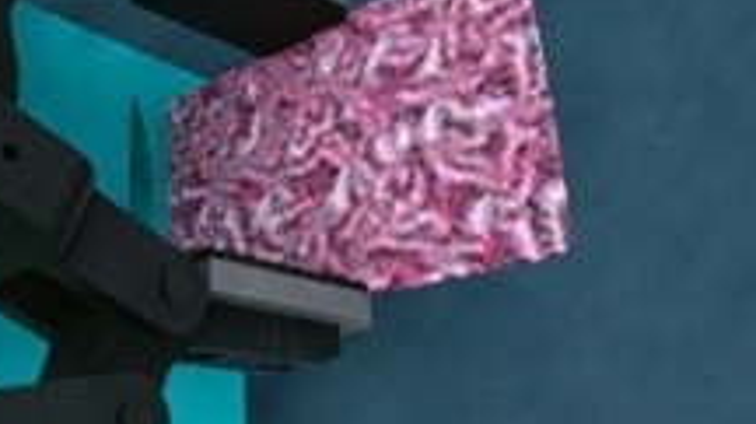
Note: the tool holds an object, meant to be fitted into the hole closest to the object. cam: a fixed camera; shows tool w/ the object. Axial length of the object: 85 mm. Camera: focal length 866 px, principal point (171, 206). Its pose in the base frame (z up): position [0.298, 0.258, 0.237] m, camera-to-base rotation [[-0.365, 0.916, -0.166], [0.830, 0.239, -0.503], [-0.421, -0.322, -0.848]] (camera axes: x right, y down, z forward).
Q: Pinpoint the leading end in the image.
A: (166, 216)

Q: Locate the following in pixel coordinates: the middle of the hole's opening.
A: (141, 219)

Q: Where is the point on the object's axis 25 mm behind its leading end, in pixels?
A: (252, 186)

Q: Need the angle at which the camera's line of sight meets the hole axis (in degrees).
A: 41

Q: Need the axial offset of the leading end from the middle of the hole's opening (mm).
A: 2.9

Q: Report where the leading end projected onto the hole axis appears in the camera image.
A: (149, 215)

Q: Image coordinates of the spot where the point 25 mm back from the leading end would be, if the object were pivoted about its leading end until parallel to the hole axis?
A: (244, 183)

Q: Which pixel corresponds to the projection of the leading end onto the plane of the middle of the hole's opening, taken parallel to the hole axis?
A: (158, 220)

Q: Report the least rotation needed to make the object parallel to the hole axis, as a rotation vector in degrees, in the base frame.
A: [5, 2, 0]

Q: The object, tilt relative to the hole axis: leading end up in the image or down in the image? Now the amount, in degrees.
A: 3 degrees up

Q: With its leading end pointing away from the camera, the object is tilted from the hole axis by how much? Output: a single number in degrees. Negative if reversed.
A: -5

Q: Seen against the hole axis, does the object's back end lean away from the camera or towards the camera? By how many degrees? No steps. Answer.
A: 5 degrees away

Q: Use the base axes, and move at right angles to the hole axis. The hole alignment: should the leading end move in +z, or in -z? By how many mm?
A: 4.1 mm +z

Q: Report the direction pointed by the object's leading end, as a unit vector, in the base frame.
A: [0.38, -0.86, -0.35]

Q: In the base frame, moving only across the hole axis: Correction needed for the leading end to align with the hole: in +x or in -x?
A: +x

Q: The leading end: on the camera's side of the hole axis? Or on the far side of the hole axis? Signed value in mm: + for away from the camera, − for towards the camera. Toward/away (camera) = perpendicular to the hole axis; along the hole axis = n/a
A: 4.4

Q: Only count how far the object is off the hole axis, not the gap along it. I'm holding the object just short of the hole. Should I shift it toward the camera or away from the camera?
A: I should shift it toward the camera.

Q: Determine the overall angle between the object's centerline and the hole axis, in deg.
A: 6
